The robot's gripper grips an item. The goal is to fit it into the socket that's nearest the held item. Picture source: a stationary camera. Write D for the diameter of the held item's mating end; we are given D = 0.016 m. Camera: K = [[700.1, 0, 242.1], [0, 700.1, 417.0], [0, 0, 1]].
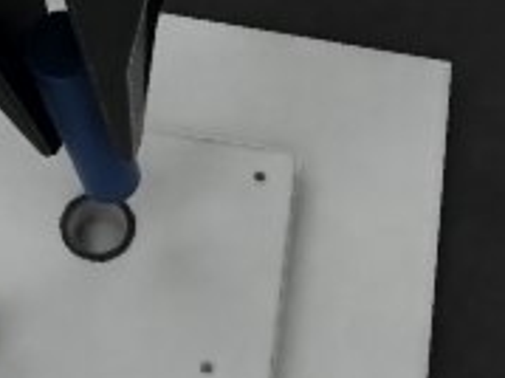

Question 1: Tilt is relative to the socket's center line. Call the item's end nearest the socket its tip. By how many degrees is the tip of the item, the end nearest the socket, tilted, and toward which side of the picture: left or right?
4° to the right
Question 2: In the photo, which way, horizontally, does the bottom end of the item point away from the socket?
Right
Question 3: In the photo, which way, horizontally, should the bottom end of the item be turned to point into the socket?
Left
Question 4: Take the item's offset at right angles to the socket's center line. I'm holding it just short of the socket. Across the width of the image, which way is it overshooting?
To the right.
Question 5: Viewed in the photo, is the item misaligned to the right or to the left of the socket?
Right
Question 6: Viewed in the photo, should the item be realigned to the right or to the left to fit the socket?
Left
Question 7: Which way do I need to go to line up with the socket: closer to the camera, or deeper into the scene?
Closer to the camera.
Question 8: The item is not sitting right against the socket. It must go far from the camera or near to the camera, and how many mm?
Near to the camera, by 3 mm.
